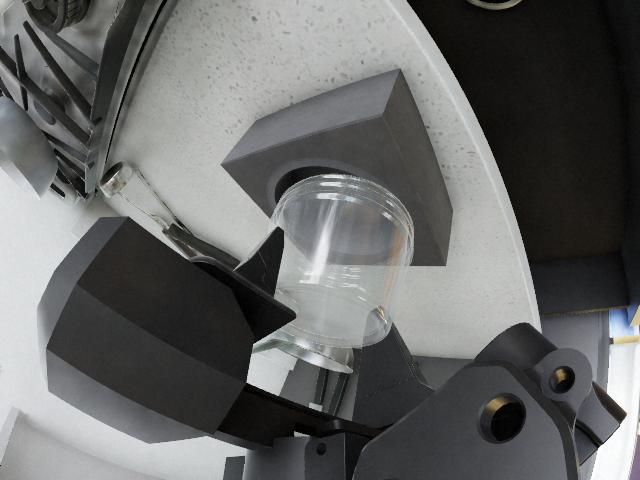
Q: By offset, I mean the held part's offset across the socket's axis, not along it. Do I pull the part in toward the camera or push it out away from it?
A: Push it out away from the camera, 5 mm.
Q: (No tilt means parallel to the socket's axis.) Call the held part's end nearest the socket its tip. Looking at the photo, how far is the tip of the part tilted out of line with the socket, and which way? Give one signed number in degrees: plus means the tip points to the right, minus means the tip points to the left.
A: -5°
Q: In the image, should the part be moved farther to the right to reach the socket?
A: No
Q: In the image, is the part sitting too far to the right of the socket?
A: Yes
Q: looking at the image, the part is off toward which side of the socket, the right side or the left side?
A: the right side
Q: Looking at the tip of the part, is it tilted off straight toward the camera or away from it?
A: Away
